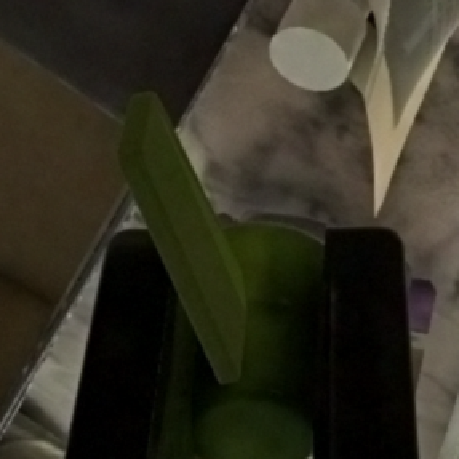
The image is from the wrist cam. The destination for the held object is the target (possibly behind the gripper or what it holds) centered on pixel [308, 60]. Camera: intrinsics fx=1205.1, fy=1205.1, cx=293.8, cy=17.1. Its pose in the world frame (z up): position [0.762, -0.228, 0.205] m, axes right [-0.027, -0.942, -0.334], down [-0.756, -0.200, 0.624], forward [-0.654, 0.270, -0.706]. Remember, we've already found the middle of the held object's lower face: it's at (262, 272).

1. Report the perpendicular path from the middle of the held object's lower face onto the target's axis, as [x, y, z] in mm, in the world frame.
[4.8, 4.1, 0.0]
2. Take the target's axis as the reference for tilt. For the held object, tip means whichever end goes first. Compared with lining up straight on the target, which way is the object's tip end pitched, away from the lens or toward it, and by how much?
Away from the lens, 14°
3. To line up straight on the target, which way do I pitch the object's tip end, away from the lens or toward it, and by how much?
Toward the lens, 14°
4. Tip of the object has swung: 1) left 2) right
1
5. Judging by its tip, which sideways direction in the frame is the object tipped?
Left
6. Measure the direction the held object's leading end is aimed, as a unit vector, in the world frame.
[-0.14, 0.30, -0.94]
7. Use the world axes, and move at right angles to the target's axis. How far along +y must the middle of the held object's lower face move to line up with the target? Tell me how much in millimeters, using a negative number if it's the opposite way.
4.1
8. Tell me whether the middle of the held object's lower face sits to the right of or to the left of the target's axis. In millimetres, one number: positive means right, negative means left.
5.4
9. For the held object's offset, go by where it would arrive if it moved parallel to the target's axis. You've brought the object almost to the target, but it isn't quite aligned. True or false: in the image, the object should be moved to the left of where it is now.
True
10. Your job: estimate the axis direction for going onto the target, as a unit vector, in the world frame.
[0.00, 0.00, -1.00]
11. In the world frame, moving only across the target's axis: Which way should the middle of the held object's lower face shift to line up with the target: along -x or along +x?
+x
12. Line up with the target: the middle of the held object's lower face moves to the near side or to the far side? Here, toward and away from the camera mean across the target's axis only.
near side
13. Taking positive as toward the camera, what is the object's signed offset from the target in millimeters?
-3.2 mm
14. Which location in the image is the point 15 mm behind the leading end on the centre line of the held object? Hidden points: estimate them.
(253, 390)
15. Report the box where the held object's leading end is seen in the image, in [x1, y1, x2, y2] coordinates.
[178, 210, 345, 330]
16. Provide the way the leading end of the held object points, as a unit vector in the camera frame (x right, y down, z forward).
[0.03, -0.55, 0.84]
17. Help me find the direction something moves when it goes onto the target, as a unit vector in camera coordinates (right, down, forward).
[0.33, -0.62, 0.71]
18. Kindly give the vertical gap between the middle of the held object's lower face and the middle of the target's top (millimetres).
26.9
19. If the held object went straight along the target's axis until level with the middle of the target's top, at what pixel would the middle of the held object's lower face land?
(342, 96)
